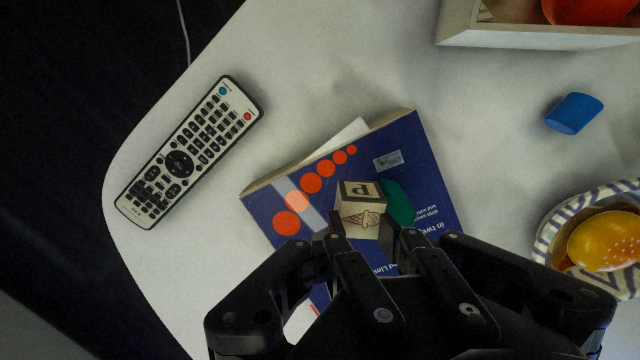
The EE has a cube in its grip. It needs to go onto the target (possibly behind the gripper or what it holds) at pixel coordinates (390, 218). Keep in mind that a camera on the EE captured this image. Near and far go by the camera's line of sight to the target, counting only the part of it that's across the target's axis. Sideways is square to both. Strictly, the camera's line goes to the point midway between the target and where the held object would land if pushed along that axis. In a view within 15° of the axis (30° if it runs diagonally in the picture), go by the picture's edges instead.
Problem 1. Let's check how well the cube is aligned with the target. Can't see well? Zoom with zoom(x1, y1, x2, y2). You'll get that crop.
zoom(240, 90, 460, 310)
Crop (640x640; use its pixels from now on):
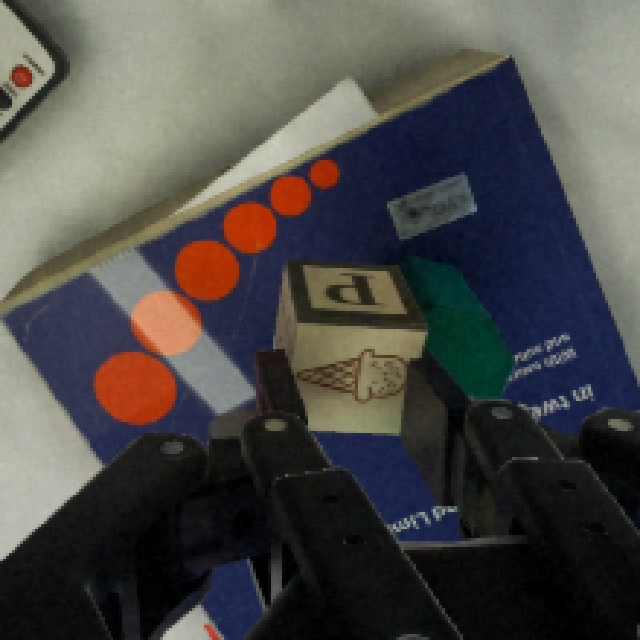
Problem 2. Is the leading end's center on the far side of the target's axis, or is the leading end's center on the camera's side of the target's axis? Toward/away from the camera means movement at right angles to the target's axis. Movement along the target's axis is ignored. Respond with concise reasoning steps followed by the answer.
Leading end at [333, 314], target at [438, 374]
Gap along the axis ≈ 3.0 mm
Pushed straight on, it lands at [332, 309]
Its miss has a component of 92.6 px towards the camera
Scale that way ≈ 3.34 px/mm
Offset = 92.6 / 3.34 = 27.7 mm
Final answer: Camera's side
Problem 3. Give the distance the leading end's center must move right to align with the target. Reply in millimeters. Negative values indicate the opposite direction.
21.4
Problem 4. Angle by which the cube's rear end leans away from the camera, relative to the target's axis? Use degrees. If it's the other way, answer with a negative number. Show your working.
If it were straight, the cube would be seen about 25° from end-on
It's seen about 32° from end-on
Its rear end leans 32 - 25 = 7° away from the camera, so its leading end points towards the camera
Final answer: 7
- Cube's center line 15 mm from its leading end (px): [342, 346]
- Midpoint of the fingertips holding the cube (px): [338, 381]
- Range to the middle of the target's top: 20.4 cm
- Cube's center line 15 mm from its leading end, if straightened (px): [338, 339]
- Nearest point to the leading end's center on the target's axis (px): [441, 379]
